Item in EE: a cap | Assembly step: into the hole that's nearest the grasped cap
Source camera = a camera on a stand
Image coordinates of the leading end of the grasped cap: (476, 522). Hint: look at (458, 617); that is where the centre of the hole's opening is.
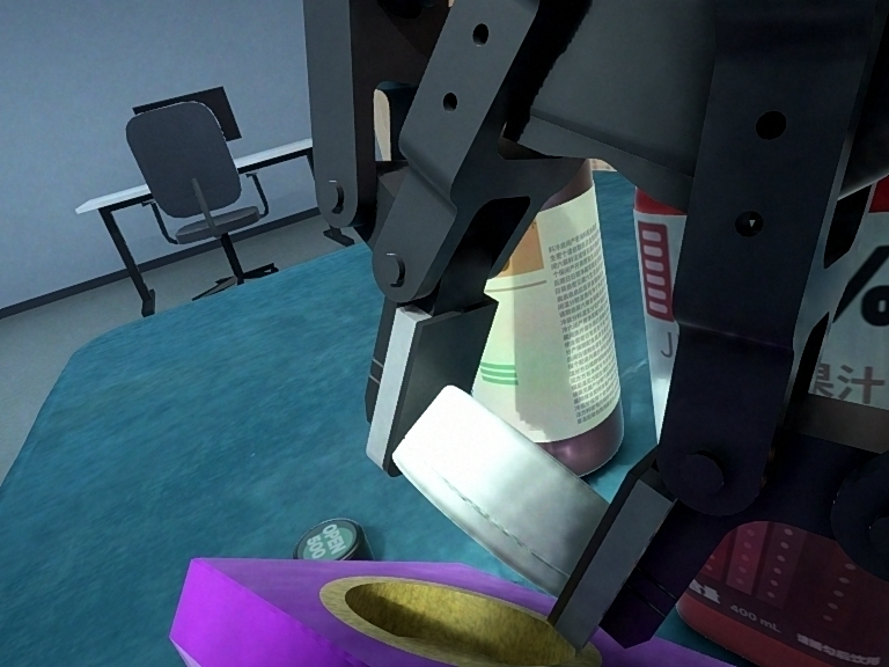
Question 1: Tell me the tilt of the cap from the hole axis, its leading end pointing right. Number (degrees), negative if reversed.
-26
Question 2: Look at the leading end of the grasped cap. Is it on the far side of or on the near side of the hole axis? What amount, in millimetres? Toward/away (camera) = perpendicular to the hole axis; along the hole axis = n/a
0.0 mm
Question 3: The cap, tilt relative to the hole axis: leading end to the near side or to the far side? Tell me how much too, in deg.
Far side, 2°
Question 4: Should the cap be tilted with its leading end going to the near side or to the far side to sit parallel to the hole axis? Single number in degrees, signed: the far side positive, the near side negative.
-2
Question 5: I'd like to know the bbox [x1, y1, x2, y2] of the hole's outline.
[344, 582, 575, 666]
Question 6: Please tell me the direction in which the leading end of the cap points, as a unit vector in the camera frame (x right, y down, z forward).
[-0.61, 0.78, -0.10]
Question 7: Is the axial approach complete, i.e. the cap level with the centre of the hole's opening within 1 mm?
No
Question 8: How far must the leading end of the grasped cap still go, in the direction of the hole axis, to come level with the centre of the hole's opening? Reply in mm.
16.7 mm
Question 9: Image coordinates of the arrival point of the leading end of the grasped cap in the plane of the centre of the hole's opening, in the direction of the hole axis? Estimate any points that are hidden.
(458, 617)
